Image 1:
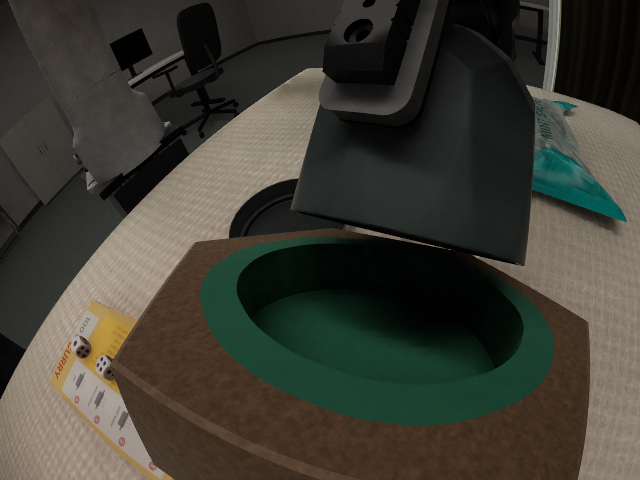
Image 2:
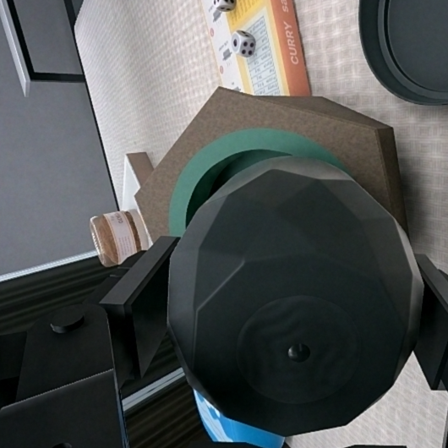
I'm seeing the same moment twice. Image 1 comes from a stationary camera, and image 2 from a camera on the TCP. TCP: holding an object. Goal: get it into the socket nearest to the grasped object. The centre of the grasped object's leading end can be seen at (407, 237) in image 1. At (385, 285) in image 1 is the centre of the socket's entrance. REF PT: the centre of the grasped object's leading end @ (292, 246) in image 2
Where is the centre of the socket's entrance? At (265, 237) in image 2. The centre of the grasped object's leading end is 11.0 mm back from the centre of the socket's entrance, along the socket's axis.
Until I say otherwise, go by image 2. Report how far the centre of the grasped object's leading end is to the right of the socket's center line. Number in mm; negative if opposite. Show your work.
Leading end at (292, 246), socket at (265, 237)
Gap along the axis ≈ 11.0 mm
Pushed straight in, it lands at (297, 238)
Its miss has a component of 32.8 px to the right
Scale that way ≈ 2.14 px/mm
Offset = 32.8 / 2.14 = 15.3 mm
=> 15.3
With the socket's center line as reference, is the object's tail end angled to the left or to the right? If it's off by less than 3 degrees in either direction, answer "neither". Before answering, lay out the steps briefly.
Leading end at (292, 246)
50 mm back along its center line: (296, 312)
If it were straight, that would be at (252, 312)
The difference has a component of 43.6 px to the right
At about 3.74 px/mm, that's 43.6 / 3.74 = 11.7 mm
Its tail end leans asin(11.7 / 50) = 14° that way, so its leading end points to the left
=> Right
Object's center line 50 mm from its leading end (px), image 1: (433, 94)
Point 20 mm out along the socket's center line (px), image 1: (397, 213)
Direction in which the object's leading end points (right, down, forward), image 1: [-0.22, 0.97, 0.06]
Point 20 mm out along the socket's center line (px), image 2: (250, 253)
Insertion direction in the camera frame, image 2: [0.17, -0.26, 0.95]
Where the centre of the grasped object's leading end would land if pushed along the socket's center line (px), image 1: (401, 270)
